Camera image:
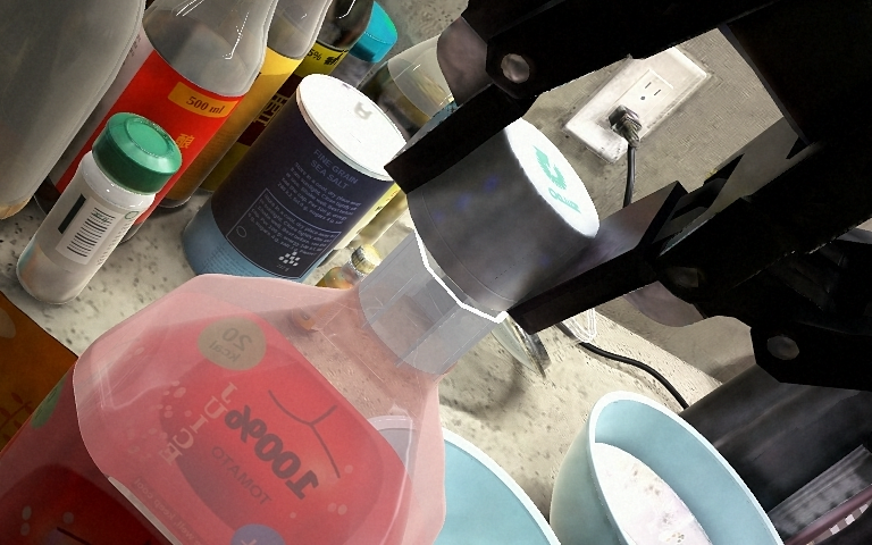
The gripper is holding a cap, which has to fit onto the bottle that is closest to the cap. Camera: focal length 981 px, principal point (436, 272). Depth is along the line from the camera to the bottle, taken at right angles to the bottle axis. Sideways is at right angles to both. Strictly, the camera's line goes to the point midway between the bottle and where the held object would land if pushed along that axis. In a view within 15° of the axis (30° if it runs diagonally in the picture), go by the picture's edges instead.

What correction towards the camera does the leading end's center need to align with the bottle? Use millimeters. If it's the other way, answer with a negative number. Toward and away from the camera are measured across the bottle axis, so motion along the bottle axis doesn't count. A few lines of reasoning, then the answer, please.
Leading end at (462, 242), bottle at (465, 269)
Gap along the axis ≈ 4.7 mm
Pushed straight on, it lands at (447, 257)
Its miss has a component of 4.6 px nearer to the camera
Scale that way ≈ 2.12 px/mm
Offset = 4.6 / 2.12 = 2.2 mm
Final answer: -2.2
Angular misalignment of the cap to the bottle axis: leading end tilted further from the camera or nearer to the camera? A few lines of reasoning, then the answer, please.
Leading end at (462, 242)
20 mm back along its center line: (539, 184)
If it were straight, that would be at (531, 176)
The difference has a component of 1.0 px further from the camera
At about 1.71 px/mm, that's 1.0 / 1.71 = 0.6 mm
Its back end leans asin(0.6 / 20) = 2° that way, so its leading end points nearer to the camera
Final answer: Nearer
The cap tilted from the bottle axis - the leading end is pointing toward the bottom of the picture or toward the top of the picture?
Up
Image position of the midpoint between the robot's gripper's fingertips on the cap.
(476, 228)
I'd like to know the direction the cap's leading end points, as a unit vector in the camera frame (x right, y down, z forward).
[-0.73, 0.54, 0.42]
